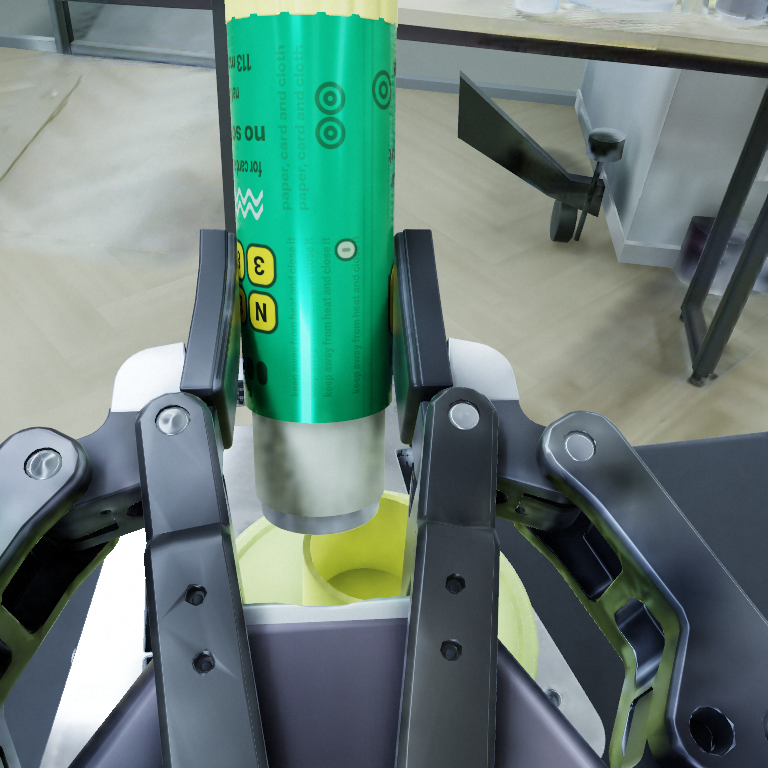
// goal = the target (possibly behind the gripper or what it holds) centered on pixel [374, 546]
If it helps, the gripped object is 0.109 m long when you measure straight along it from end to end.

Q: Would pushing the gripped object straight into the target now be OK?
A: Not yet. Tilt the gripped object's top 4° right and 24° towards the camera, pivoting on its lower end. Shift the gripped object 12 mm right and 3 mm towards the camera. Then guide it straight in.
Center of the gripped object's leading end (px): [320, 508]
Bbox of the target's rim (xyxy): [310, 496, 437, 601]
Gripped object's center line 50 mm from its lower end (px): [316, 274]
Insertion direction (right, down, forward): [-0.07, 0.75, 0.66]
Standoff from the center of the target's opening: 8 mm
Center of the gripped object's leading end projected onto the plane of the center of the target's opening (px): [320, 531]
